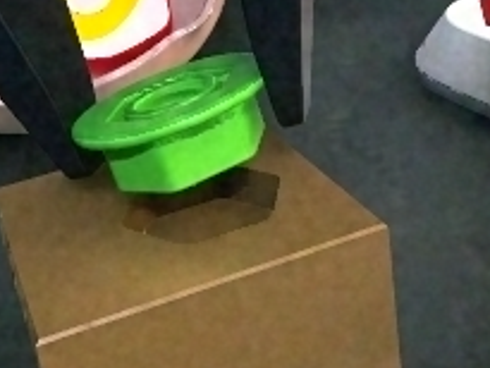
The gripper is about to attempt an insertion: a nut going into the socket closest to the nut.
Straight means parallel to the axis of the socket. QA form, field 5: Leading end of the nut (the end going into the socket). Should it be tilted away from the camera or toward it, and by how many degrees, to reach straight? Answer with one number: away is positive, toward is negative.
5.8°

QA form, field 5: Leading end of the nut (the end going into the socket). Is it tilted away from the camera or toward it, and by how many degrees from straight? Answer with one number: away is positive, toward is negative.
-5.8°

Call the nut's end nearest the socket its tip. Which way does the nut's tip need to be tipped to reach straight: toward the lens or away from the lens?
Away from the lens, by 5.8°.

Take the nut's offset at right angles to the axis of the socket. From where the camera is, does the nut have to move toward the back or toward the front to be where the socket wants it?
front

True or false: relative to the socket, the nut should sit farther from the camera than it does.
False

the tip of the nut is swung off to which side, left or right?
right
